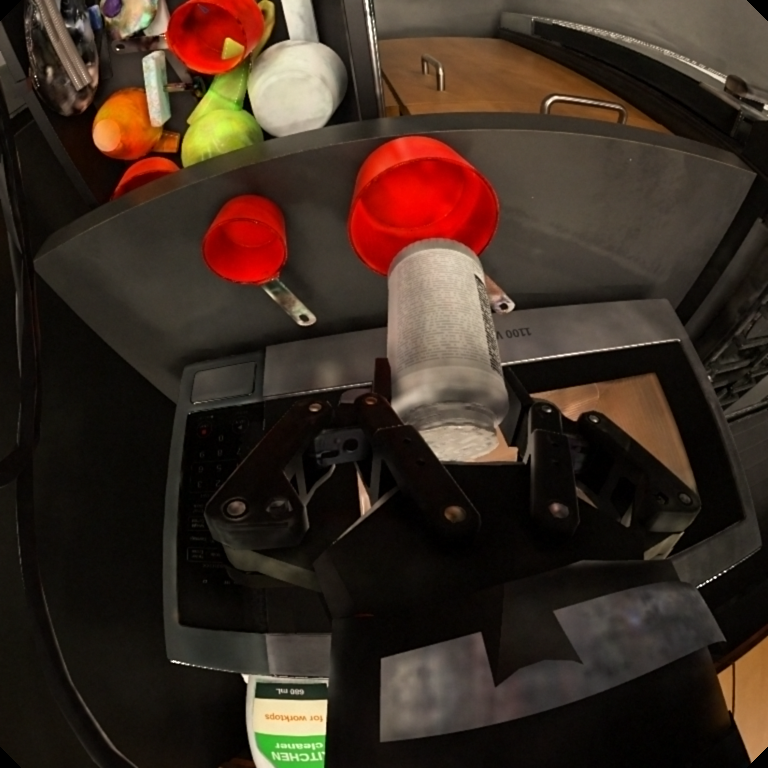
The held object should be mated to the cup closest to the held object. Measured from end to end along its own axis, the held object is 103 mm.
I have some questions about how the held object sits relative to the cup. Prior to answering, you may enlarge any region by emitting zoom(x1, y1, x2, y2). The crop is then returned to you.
zoom(230, 60, 650, 480)
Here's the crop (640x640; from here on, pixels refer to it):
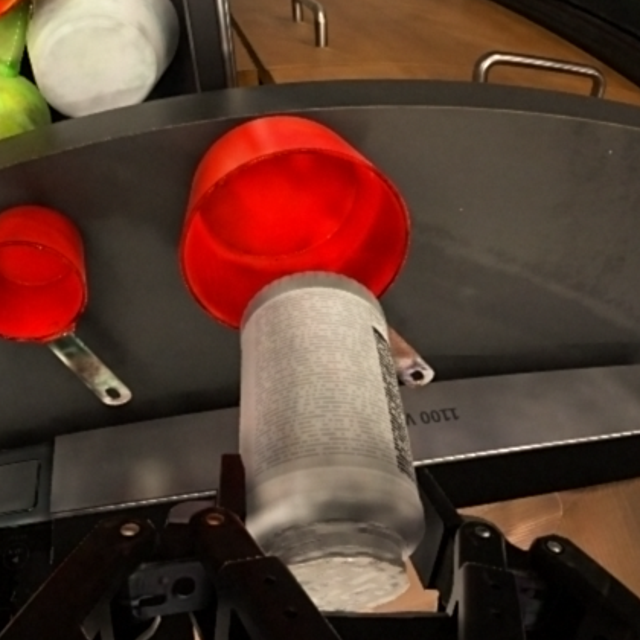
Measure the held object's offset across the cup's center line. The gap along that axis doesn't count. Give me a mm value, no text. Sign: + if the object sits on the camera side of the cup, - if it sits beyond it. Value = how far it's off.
-9.8
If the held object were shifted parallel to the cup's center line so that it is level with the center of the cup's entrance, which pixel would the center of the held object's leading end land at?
(297, 274)
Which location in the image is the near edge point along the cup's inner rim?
(265, 159)
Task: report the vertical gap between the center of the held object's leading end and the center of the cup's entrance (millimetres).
29.8
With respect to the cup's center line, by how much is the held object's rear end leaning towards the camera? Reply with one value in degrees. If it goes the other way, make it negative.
4
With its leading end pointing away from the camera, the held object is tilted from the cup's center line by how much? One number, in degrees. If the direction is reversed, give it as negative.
4
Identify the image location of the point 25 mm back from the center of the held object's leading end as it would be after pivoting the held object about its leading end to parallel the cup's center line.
(327, 373)
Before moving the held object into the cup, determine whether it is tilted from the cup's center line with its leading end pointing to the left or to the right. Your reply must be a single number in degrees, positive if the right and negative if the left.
7
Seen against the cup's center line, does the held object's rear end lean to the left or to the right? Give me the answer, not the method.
Left
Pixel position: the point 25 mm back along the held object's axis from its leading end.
(317, 372)
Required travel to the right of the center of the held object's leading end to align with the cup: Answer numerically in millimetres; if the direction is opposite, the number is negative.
2.9
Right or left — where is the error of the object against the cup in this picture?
Left
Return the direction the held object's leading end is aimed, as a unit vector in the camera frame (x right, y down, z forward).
[0.02, -0.86, 0.51]
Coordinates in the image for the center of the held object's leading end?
(312, 323)
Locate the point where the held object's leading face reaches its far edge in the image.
(326, 368)
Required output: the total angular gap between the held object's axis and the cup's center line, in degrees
8
